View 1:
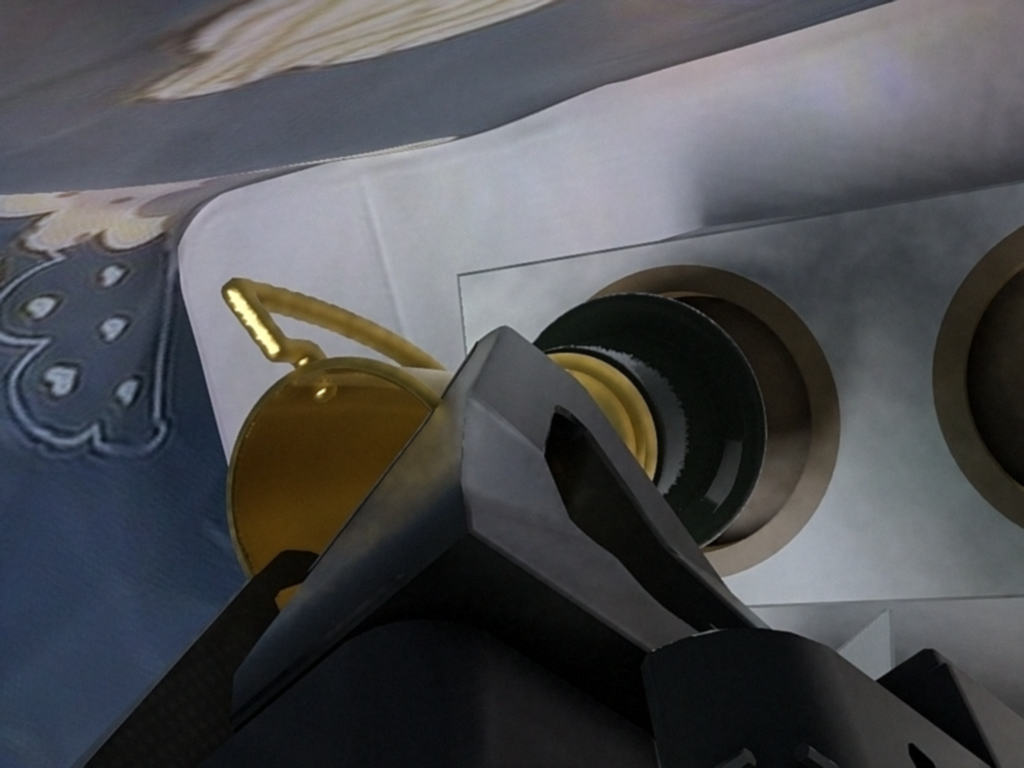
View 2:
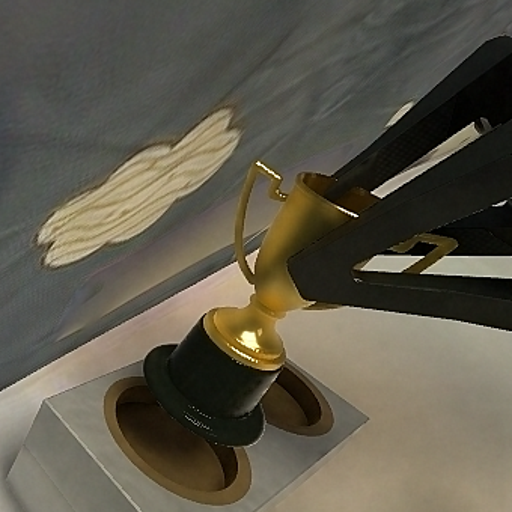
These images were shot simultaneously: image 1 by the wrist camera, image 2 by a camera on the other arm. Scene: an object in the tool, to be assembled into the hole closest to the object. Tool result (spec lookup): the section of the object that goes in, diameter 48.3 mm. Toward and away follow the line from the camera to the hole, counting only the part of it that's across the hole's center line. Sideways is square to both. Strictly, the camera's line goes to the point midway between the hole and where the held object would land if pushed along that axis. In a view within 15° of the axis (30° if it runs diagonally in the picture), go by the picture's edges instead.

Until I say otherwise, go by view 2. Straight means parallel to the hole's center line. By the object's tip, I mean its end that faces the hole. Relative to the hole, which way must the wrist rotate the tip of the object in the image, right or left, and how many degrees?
Right, 3 degrees
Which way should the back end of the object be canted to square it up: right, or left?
It should be canted left.
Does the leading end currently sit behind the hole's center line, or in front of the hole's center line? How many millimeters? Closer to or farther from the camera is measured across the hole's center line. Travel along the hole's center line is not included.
in front, 1 mm
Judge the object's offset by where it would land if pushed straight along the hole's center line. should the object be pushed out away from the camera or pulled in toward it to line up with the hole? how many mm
pushed out away from the camera, 1 mm
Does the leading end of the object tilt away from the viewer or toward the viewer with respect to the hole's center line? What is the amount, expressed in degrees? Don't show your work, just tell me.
away, 2°
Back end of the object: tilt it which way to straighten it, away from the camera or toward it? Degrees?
Away from the camera, 2°
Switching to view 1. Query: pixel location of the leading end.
[631, 428]
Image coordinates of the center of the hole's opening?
[677, 423]
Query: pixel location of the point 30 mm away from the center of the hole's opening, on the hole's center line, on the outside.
[632, 428]
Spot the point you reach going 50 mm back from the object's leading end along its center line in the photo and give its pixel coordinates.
[519, 459]
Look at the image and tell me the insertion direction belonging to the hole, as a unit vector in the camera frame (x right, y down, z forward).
[0.40, 0.00, 0.92]
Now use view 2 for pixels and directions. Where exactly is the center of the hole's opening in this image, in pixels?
[174, 433]
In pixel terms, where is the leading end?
[201, 392]
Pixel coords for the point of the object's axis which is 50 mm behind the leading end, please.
[269, 303]
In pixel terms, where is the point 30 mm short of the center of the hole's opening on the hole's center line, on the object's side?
[206, 385]
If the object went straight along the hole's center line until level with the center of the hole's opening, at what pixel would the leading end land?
[173, 434]
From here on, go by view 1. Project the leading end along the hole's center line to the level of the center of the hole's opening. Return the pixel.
[671, 424]
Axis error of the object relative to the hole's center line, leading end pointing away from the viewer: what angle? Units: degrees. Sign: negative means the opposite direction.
-1
